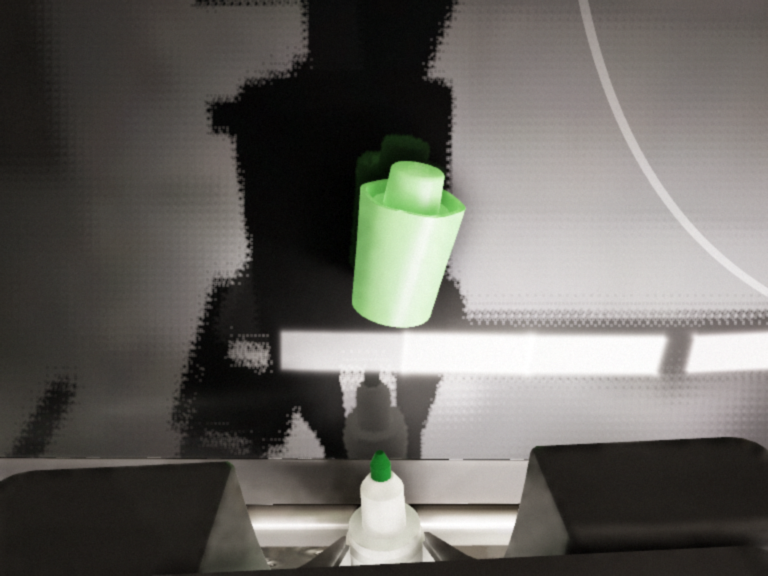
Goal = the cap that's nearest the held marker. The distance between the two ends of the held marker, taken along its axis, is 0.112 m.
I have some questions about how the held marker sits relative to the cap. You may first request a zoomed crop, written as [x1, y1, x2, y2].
[230, 190, 590, 550]
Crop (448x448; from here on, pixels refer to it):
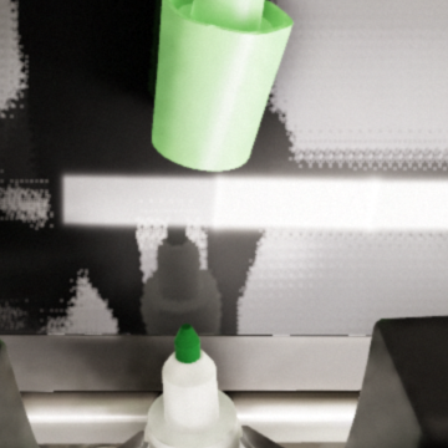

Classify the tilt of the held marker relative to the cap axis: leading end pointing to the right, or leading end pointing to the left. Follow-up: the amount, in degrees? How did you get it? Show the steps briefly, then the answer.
Leading end at (186, 326)
20 mm back along its center line: (192, 418)
If it were straight, that would be at (167, 412)
The difference has a component of 25.0 px to the right
At about 5.66 px/mm, that's 25.0 / 5.66 = 4.4 mm
Its rear end leans asin(4.4 / 20) = 13° that way, so its leading end points to the left
=> Left, 13°

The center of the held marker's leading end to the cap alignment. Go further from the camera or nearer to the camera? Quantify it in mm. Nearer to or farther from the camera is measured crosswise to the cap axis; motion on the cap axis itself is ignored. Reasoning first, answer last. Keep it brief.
Leading end at (186, 326), cap at (200, 145)
Gap along the axis ≈ 30.6 mm
Pushed straight in, it lands at (219, 169)
Its miss has a component of 20.1 px nearer to the camera
Scale that way ≈ 3.13 px/mm
Offset = 20.1 / 3.13 = 6.4 mm
=> Further, 6.4 mm

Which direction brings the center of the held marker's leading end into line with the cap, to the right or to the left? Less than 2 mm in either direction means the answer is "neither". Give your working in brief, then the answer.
Leading end at (186, 326), cap at (200, 145)
Gap along the axis ≈ 30.6 mm
Pushed straight in, it lands at (219, 169)
Its miss has a component of 22.8 px to the right
Scale that way ≈ 6.52 px/mm
Offset = 22.8 / 6.52 = 3.5 mm
=> Left

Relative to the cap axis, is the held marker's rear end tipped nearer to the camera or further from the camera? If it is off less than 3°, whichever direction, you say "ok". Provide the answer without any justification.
ok

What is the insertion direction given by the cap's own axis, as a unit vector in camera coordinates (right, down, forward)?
[0.16, -0.88, -0.45]

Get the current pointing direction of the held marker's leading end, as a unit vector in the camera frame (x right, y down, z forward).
[-0.05, -0.92, -0.39]
